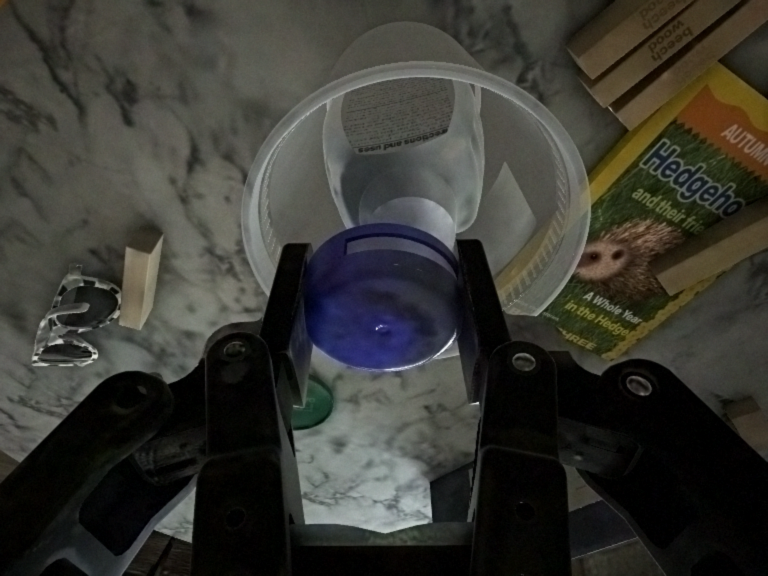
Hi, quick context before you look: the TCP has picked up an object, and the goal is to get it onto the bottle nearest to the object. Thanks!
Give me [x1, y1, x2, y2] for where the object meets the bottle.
[220, 80, 550, 410]
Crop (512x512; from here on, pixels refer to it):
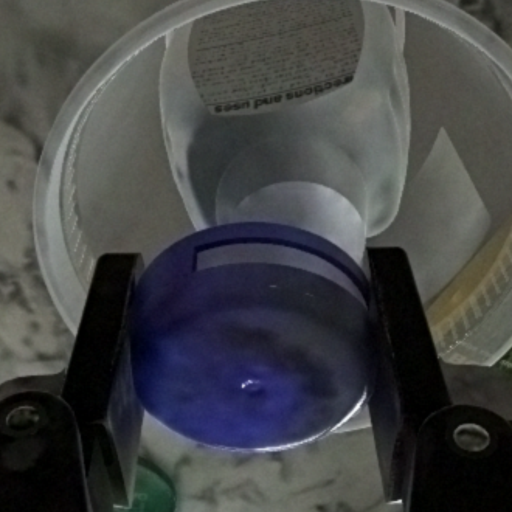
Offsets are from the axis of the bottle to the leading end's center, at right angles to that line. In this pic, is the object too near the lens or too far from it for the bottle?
Too near
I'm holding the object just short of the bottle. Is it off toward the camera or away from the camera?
It's off toward the camera.
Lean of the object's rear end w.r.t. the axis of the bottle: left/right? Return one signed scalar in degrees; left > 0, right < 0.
0
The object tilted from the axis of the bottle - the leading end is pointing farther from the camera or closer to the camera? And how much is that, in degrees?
6 degrees closer
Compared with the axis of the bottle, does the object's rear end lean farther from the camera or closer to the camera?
Farther
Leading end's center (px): (253, 315)
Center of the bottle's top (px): (293, 244)
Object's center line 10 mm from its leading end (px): (253, 360)
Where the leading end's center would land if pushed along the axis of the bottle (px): (254, 206)
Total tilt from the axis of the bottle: 6 degrees
